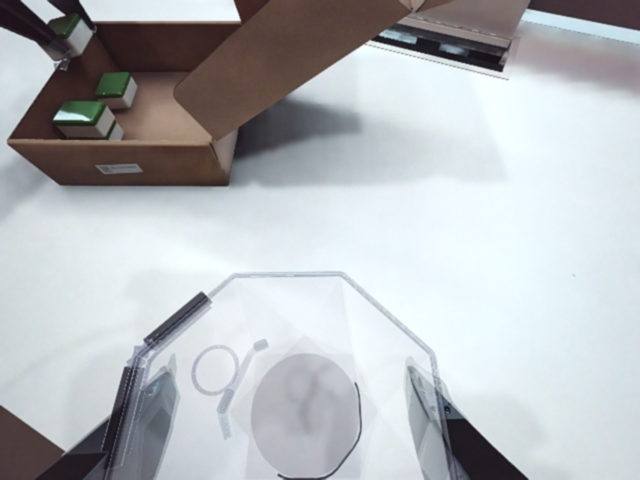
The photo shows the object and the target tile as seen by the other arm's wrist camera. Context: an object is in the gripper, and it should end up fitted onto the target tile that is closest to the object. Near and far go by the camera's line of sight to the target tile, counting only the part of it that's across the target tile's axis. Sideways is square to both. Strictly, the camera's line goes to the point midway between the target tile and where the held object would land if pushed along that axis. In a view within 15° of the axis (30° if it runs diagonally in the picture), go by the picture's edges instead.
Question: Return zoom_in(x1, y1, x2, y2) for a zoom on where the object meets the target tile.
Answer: zoom_in(10, 0, 150, 140)
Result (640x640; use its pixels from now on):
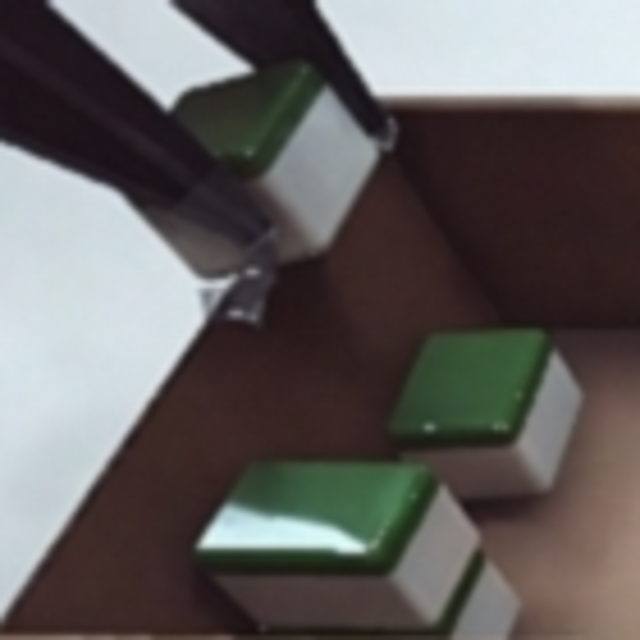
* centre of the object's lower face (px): (297, 221)
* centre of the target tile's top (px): (463, 378)
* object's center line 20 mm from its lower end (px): (218, 126)
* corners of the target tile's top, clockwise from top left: (426, 330), (544, 325), (503, 428), (377, 434)
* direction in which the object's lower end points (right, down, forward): [0.17, 0.49, 0.85]
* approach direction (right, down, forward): [0.01, 0.47, 0.88]
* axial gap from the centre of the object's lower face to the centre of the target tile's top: 47.9 mm
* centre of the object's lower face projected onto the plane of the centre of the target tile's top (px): (432, 409)
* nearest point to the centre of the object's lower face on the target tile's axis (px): (335, 189)

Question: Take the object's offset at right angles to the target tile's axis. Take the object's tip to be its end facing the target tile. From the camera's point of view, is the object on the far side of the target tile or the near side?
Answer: The near side

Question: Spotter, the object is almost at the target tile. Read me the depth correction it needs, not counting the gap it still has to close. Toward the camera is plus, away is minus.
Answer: -7.8 mm

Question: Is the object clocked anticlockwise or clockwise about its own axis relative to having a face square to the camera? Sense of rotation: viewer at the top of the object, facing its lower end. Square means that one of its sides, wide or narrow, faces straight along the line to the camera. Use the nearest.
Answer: clockwise

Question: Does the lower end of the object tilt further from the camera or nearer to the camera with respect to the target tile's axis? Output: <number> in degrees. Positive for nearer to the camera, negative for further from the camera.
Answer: 7

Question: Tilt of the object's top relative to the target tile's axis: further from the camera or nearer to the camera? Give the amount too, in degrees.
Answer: further, 7°

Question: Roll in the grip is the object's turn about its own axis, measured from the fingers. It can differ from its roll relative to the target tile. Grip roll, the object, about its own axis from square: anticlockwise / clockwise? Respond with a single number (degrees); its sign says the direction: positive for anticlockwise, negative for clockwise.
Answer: 13

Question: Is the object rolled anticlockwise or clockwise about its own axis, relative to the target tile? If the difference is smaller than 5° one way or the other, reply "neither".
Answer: neither

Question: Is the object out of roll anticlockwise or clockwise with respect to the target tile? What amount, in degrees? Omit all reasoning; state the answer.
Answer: anticlockwise, 3°
